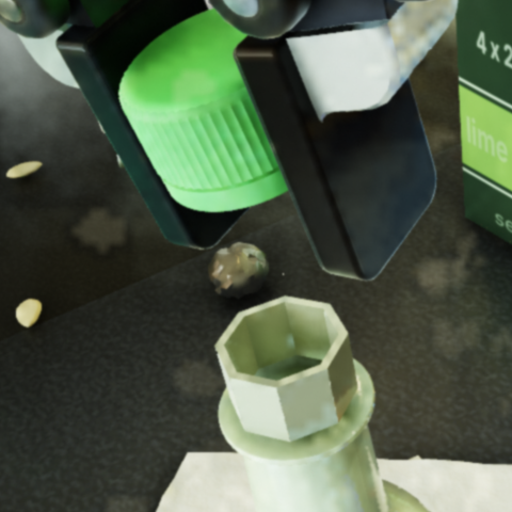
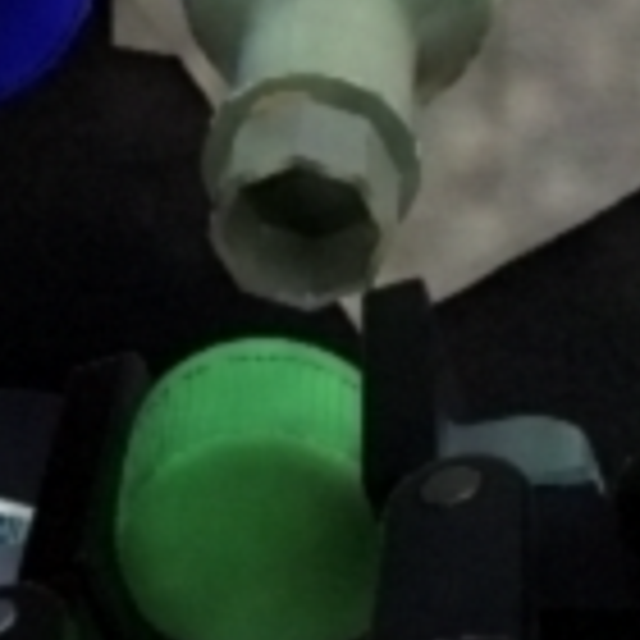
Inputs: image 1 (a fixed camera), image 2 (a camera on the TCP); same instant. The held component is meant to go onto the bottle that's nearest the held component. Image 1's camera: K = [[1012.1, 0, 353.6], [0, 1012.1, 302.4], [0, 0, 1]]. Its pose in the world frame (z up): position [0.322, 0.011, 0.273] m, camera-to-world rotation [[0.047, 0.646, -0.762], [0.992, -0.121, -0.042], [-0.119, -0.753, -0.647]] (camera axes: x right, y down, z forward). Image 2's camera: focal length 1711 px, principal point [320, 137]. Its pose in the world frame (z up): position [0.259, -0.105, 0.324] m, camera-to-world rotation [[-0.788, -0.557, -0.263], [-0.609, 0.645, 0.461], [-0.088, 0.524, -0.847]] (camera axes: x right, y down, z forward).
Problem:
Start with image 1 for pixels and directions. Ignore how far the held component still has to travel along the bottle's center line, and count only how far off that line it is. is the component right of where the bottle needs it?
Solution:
yes
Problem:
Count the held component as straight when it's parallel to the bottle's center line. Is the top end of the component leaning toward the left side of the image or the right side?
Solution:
Left side
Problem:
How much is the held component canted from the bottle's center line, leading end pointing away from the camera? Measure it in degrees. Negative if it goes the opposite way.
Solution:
0
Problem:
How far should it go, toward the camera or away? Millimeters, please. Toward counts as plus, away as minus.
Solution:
+1.1 mm
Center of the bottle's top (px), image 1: [280, 339]
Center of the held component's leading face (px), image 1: [255, 149]
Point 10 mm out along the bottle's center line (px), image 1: [269, 290]
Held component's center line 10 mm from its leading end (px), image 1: [226, 88]
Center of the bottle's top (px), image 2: [301, 234]
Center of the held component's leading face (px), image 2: [265, 458]
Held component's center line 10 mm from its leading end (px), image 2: [262, 517]
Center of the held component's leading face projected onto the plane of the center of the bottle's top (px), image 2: [299, 253]
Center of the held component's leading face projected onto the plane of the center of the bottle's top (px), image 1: [294, 331]
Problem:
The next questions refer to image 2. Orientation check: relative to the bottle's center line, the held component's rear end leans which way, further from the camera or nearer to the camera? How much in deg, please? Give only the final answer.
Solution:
11° nearer
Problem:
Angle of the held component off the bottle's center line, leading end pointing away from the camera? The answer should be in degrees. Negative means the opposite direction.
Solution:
11
